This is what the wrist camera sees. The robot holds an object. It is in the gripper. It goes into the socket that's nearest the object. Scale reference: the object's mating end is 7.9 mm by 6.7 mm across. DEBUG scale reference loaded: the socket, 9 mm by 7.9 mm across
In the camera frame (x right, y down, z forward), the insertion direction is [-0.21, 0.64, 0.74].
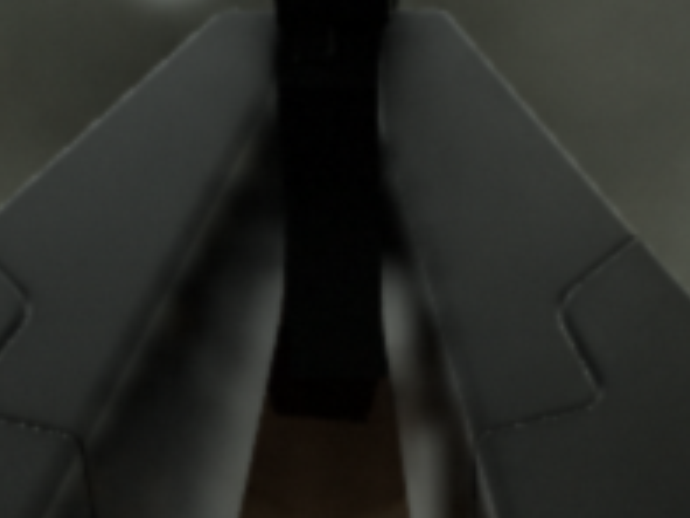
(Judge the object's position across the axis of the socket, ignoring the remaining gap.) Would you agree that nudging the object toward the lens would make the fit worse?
Yes
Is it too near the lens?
Yes
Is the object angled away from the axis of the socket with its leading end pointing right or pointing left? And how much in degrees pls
Right, 11 degrees
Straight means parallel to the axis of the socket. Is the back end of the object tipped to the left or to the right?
left
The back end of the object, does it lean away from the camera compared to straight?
Yes
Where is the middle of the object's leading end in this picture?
(344, 342)
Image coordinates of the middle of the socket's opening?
(330, 374)
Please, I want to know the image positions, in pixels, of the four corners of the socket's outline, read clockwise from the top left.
(271, 323), (391, 335), (390, 425), (266, 413)
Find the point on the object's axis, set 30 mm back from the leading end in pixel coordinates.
(331, 25)
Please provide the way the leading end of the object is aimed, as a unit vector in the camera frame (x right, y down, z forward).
[-0.03, 0.70, 0.71]
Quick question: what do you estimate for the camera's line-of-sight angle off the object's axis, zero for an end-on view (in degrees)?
40 degrees
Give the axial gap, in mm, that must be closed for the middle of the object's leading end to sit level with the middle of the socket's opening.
6.5 mm
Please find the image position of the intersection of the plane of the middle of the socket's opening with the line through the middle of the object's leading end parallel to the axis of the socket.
(330, 393)
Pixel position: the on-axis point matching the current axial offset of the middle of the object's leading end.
(343, 322)
